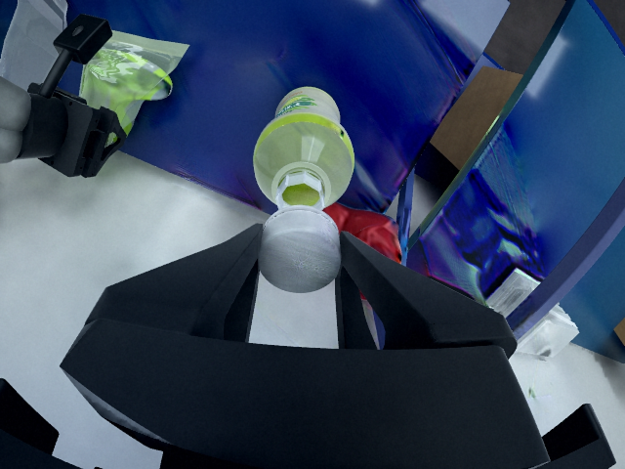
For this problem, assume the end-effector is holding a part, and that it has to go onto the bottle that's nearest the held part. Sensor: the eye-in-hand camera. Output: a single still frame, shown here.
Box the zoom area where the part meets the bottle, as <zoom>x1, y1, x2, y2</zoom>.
<zoom>220, 130, 360, 270</zoom>
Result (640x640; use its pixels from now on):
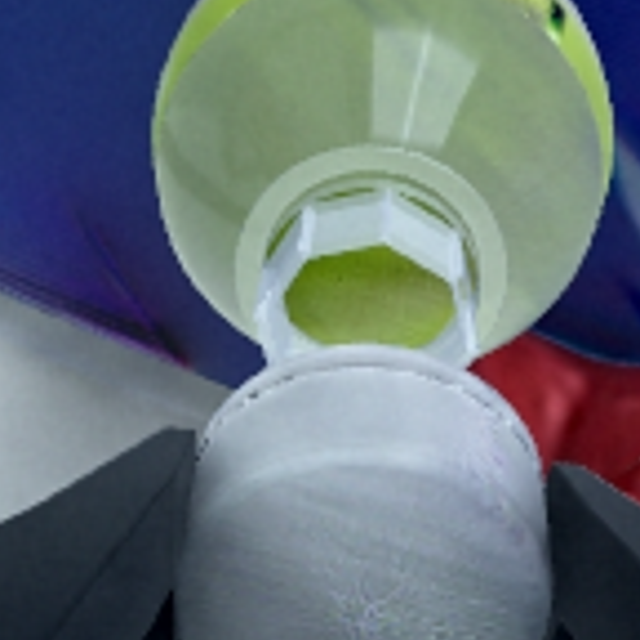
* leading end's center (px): [367, 499]
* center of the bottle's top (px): [367, 334]
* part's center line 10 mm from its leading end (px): [363, 570]
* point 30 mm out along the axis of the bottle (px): [360, 491]
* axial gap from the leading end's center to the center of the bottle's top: 34.3 mm
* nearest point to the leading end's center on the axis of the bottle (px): [359, 519]
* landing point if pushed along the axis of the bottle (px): [374, 317]
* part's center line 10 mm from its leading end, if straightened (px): [364, 569]

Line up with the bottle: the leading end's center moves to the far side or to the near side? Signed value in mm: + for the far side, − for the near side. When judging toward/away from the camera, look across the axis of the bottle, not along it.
2.1

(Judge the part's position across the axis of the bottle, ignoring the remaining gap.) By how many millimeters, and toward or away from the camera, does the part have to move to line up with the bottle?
2.1 mm away from the camera.

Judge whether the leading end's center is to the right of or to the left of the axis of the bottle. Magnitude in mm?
right, 0.6 mm
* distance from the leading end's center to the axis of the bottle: 2.2 mm
